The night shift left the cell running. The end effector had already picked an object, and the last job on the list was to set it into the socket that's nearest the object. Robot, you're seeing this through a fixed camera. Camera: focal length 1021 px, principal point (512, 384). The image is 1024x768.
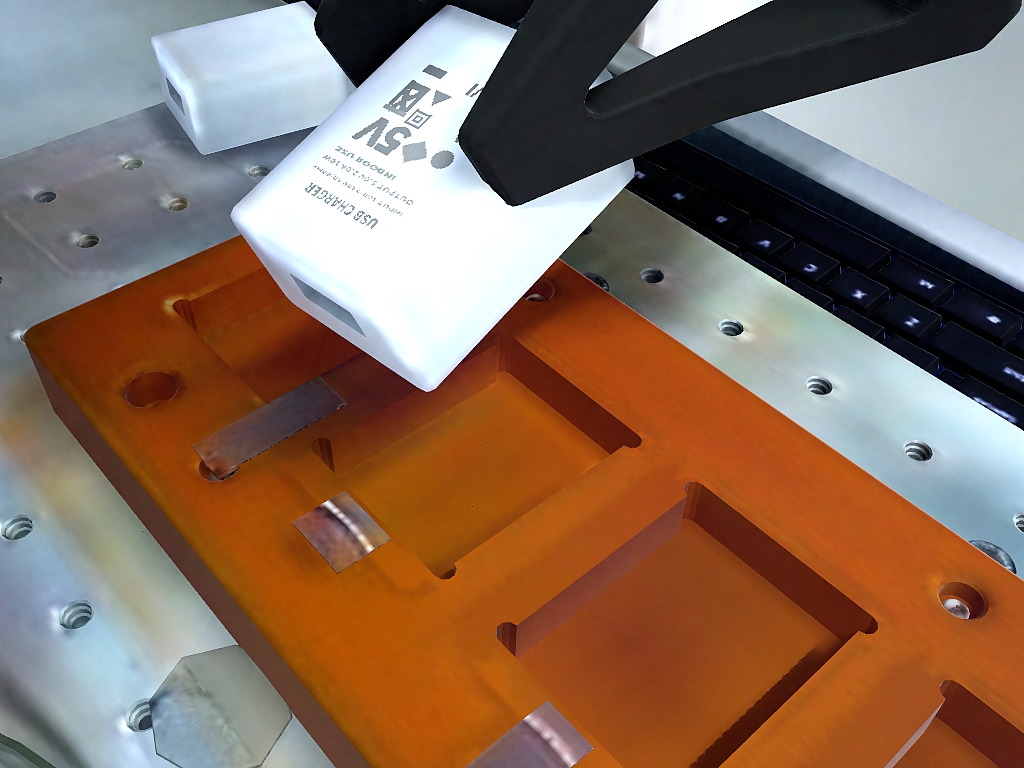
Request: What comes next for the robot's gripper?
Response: Tilt the object's top 15.8° right and 11.5° away from the camera, pivoting on its bottom. Roll it 5.6° clockwise, as seen from its top. Shift the object 3 mm right and 4 mm towards the camera. Then push it straight in.
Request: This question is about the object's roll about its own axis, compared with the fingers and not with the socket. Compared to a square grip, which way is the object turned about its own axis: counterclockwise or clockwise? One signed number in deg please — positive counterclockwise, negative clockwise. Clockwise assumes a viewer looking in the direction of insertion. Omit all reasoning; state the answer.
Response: 9.9
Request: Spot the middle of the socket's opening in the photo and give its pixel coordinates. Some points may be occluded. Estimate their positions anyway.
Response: (477, 443)
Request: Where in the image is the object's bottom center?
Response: (459, 244)
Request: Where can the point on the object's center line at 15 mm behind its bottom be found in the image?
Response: (429, 176)
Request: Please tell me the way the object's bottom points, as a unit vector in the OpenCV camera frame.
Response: [0.24, 0.53, 0.81]
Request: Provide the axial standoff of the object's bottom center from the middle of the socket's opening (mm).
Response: 41
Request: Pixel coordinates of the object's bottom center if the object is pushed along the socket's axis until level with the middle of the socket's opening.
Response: (462, 426)
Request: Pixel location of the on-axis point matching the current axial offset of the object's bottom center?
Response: (477, 260)
